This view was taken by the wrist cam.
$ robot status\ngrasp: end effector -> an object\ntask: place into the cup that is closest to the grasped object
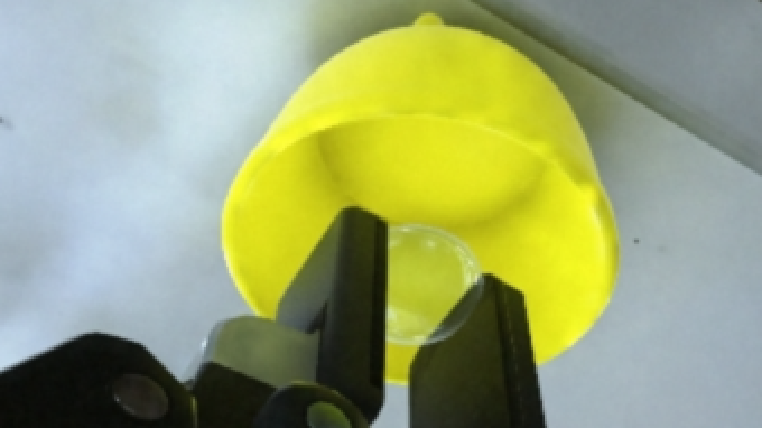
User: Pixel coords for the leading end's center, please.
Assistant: [412, 274]

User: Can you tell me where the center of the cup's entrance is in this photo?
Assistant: [414, 267]

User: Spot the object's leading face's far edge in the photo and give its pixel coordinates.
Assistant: [406, 324]

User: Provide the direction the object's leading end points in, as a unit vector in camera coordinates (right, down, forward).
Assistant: [0.04, -0.62, 0.79]

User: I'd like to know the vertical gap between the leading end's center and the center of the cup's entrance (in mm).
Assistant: 4.8

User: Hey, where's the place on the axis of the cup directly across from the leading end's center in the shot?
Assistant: [411, 291]

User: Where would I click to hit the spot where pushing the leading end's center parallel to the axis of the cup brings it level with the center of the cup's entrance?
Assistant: [416, 250]

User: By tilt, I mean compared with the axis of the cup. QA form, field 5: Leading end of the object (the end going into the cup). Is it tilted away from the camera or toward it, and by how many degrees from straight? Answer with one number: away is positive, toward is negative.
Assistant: 10°

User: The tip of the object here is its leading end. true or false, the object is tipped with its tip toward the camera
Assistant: false

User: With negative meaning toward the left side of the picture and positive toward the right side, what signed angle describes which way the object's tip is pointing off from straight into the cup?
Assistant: -5°

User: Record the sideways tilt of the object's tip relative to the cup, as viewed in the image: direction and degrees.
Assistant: Left, 5°

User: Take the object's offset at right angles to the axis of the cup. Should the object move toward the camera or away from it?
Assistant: away

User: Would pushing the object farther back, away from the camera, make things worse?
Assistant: No
